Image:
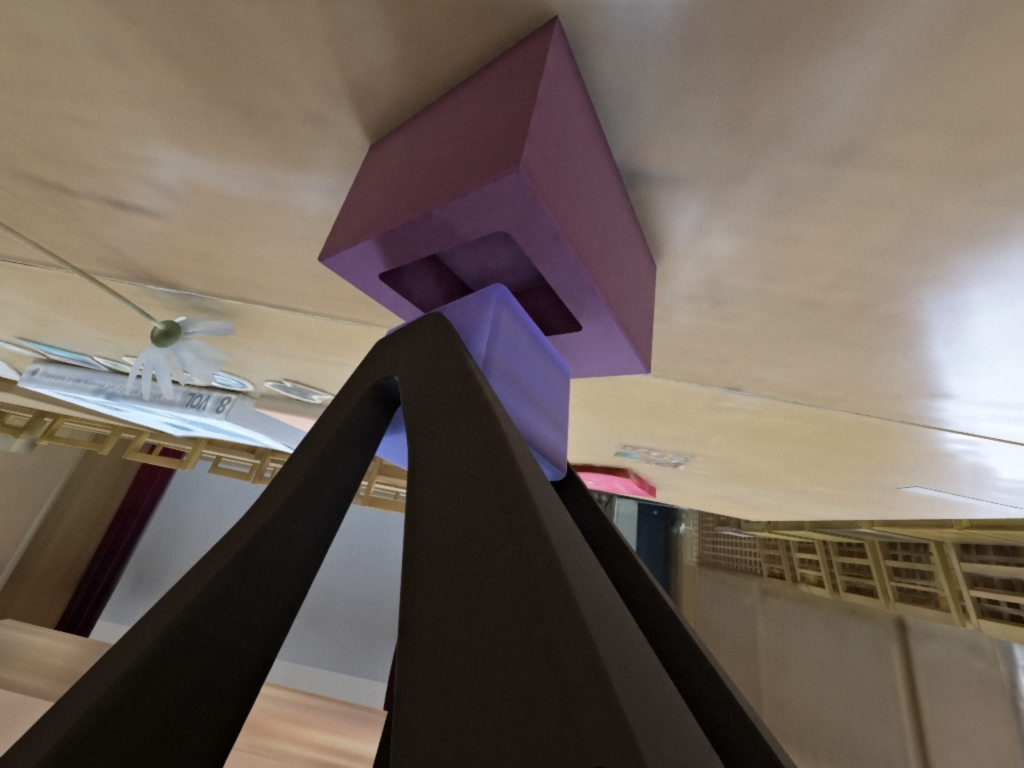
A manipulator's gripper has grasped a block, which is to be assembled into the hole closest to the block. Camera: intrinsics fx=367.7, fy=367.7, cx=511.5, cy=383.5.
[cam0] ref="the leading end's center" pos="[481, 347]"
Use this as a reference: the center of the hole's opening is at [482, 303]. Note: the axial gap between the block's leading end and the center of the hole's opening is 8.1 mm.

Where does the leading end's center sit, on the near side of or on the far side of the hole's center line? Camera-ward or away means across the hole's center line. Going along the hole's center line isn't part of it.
far side

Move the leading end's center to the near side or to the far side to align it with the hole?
near side

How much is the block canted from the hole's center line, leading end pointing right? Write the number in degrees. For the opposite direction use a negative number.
-1

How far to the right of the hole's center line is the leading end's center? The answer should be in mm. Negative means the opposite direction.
2

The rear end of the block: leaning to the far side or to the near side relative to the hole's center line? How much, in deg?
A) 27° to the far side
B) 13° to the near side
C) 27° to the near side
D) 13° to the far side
B

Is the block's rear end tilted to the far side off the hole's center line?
no

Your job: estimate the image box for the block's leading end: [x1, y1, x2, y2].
[385, 276, 573, 394]

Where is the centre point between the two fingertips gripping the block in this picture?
[461, 375]

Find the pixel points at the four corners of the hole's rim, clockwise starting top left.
[374, 275], [505, 227], [585, 330], [470, 347]

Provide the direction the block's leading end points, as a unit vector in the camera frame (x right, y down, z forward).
[0.12, -0.83, 0.54]

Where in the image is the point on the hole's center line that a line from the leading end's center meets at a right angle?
[474, 337]

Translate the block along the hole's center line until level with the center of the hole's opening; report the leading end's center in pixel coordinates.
[489, 315]

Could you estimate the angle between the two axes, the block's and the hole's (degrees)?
13°
